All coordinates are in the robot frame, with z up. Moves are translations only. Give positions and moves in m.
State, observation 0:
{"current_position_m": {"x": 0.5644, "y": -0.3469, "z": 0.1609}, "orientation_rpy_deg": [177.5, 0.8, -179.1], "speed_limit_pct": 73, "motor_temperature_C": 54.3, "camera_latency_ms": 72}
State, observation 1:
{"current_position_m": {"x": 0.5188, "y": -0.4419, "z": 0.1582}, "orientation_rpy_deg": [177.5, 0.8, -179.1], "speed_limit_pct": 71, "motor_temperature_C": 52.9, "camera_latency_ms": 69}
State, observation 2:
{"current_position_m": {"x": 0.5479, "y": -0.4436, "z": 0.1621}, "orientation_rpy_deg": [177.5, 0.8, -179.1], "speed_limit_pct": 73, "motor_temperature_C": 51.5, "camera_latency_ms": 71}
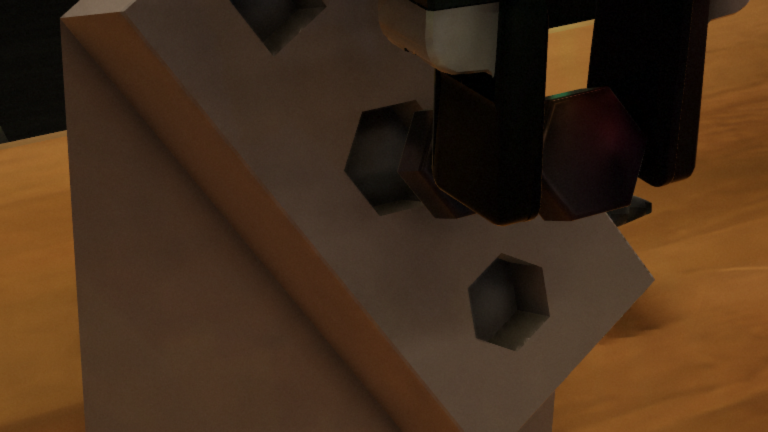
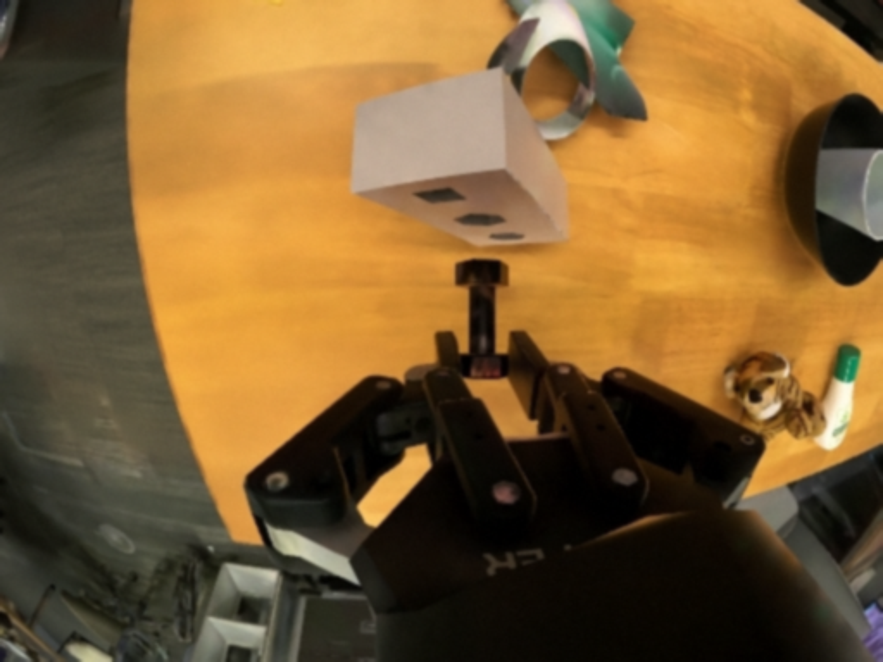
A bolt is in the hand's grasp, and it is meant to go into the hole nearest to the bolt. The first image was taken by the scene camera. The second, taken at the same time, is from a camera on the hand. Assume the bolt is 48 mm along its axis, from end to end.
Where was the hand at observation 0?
{"x": 0.5644, "y": -0.3469, "z": 0.1609}

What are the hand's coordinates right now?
{"x": 0.5479, "y": -0.4436, "z": 0.1621}
